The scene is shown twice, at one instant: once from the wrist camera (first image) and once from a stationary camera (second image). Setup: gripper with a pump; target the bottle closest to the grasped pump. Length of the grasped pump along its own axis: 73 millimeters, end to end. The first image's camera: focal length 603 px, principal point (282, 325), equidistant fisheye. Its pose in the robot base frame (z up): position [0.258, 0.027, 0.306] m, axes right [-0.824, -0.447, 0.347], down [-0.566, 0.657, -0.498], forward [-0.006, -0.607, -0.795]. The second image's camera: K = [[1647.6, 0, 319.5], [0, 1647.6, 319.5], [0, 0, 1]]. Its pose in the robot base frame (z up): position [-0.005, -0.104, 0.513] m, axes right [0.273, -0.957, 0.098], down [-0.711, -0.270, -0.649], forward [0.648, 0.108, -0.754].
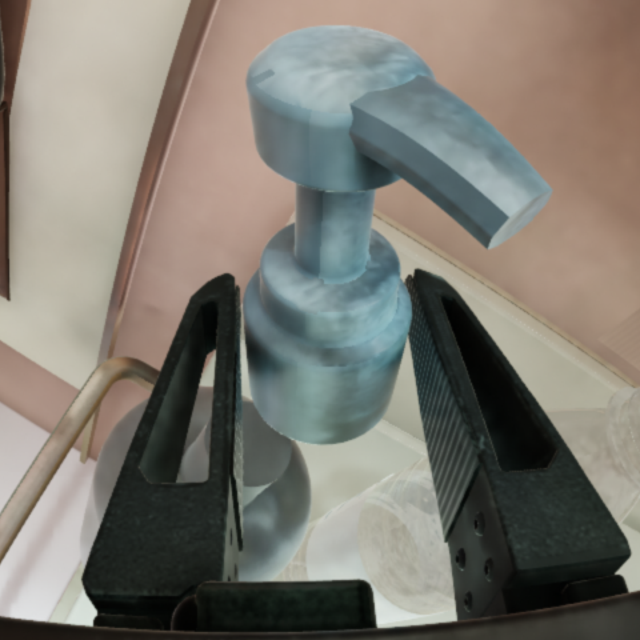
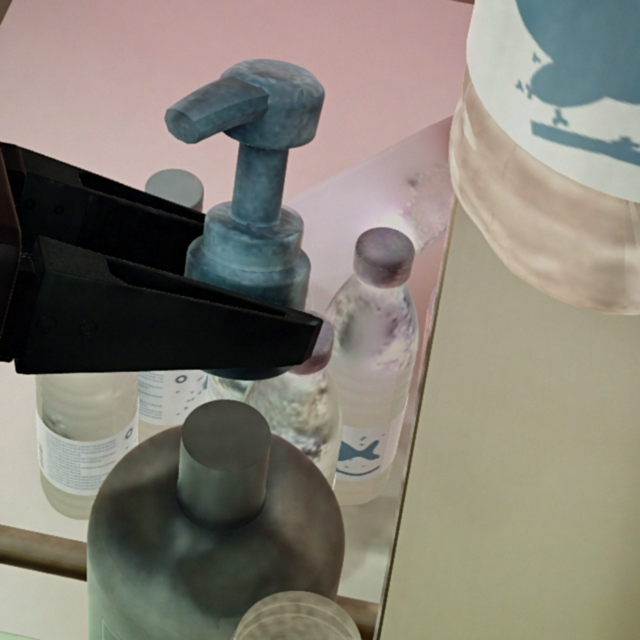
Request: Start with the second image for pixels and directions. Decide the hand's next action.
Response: Tilt the pump's back end 22 deg towards the camera, pivoting on its leading end. Move the pump 0.7 mm left and 3.5 mm away from the camera. Then slide it straight on.
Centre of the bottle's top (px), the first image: (248, 443)
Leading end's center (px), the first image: (321, 383)
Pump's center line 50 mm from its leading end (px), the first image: (335, 188)
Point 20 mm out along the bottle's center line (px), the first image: (274, 414)
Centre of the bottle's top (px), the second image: (226, 434)
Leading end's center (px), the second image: (237, 351)
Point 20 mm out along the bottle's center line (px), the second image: (230, 387)
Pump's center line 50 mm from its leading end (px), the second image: (262, 161)
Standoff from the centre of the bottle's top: 38.6 mm
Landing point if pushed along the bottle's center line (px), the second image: (228, 445)
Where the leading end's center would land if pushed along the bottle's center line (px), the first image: (261, 445)
